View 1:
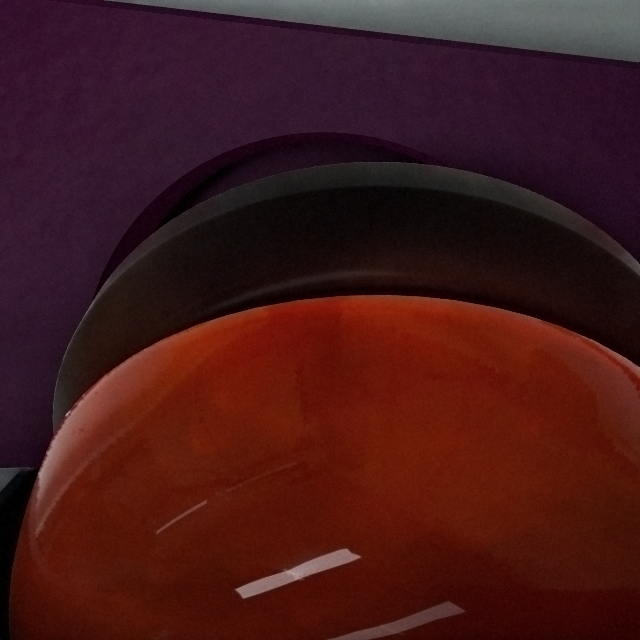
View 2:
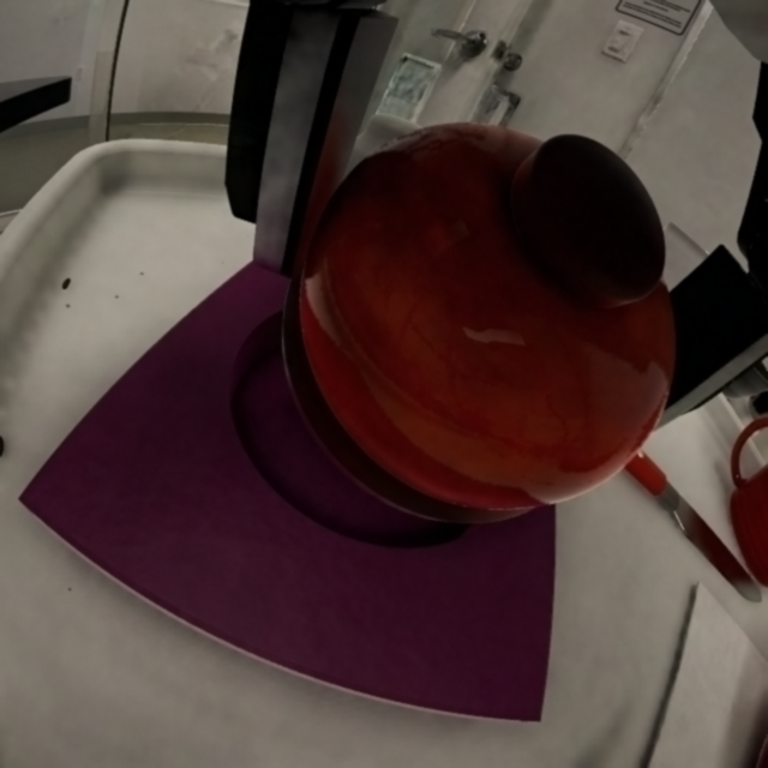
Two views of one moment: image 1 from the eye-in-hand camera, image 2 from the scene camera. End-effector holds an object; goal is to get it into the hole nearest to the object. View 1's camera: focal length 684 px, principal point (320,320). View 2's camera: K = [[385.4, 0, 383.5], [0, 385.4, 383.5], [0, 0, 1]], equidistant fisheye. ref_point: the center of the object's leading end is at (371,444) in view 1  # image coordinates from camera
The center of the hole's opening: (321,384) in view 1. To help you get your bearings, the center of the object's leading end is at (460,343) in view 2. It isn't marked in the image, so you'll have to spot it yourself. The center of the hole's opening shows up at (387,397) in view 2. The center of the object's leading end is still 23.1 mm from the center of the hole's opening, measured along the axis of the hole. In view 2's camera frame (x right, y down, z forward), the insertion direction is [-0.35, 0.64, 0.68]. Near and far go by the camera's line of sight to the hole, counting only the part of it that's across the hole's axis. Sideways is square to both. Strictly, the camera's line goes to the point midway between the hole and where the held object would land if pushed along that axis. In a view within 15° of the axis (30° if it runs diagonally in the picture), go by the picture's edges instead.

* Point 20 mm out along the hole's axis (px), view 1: (311,428)
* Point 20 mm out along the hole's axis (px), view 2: (422,338)
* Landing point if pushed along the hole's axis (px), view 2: (415,409)
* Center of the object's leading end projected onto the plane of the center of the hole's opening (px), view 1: (370,390)
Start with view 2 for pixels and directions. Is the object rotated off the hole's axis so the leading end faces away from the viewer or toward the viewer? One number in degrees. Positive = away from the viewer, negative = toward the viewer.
23.9
